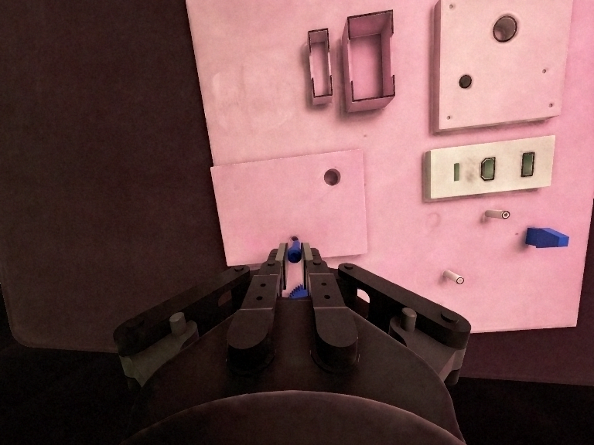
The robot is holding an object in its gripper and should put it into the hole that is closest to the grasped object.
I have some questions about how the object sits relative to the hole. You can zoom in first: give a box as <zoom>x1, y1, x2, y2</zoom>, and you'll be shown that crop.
<zoom>250, 200, 350, 300</zoom>
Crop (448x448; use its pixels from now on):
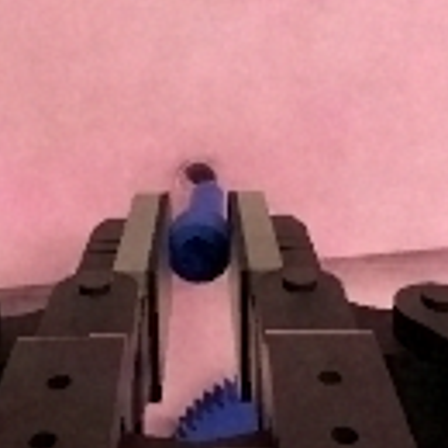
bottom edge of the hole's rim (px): (198, 199)
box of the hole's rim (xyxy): [180, 163, 215, 199]
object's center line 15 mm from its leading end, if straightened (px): (204, 218)
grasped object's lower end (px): (207, 197)
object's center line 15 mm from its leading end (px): (202, 227)
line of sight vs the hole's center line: 15°
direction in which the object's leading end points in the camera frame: [0.06, -0.27, 0.96]
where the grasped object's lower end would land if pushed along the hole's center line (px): (209, 183)
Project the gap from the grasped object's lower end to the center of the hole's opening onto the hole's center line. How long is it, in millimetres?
Can't tell exactly from nearly end-on: about 9 to 29 mm. A side view would help.
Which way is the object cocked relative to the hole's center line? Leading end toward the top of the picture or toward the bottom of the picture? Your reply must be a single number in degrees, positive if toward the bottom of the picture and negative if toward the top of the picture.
-7
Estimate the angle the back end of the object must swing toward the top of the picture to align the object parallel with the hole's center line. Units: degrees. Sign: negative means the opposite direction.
7
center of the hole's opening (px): (198, 181)
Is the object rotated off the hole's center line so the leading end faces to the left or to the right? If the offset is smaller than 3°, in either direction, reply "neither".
neither
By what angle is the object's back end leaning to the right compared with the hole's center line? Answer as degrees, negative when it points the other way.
-2
